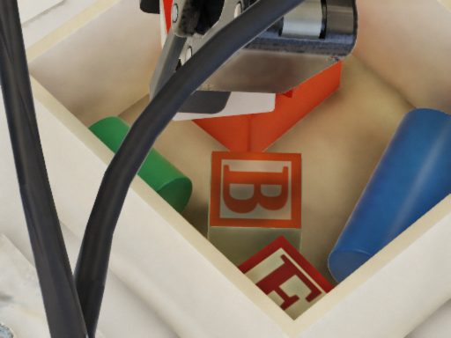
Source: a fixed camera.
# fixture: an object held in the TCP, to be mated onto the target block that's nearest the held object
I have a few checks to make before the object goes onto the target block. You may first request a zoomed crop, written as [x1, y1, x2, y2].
[50, 30, 330, 310]
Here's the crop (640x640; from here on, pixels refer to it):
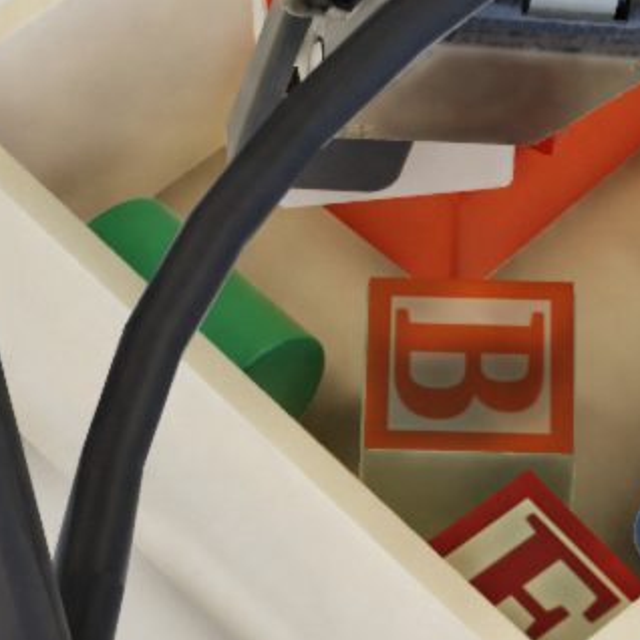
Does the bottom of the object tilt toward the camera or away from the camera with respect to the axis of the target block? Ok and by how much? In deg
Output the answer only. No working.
away, 1 deg
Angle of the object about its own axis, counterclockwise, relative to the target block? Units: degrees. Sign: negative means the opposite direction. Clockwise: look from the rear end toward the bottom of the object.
8
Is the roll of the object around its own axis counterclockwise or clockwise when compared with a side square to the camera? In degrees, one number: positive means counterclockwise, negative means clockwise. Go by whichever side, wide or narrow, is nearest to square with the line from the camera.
7
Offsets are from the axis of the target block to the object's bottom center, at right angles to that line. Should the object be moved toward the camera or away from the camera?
toward the camera
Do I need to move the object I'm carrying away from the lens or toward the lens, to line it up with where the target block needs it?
I need to move it toward the lens.
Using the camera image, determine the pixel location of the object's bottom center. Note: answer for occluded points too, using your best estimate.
[382, 107]
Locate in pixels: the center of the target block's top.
[470, 364]
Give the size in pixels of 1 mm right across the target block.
7.1
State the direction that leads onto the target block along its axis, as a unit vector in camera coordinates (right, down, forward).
[-0.01, 0.57, 0.82]
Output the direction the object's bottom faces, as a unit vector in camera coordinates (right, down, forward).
[0.00, 0.55, 0.84]
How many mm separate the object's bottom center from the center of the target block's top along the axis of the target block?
54 mm
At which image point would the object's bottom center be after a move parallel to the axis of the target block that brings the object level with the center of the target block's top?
[378, 343]
